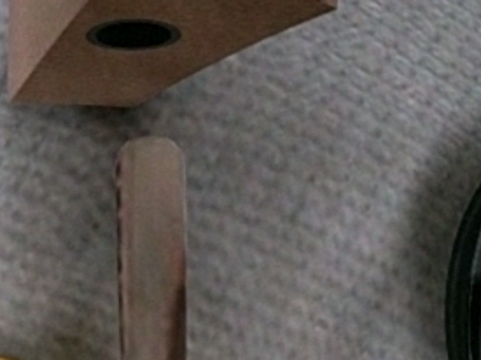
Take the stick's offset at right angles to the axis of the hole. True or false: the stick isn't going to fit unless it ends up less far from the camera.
True

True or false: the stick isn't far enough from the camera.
False

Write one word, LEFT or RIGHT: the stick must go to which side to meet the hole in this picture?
LEFT

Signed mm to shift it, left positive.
3.6 mm

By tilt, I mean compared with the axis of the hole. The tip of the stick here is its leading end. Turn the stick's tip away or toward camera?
toward
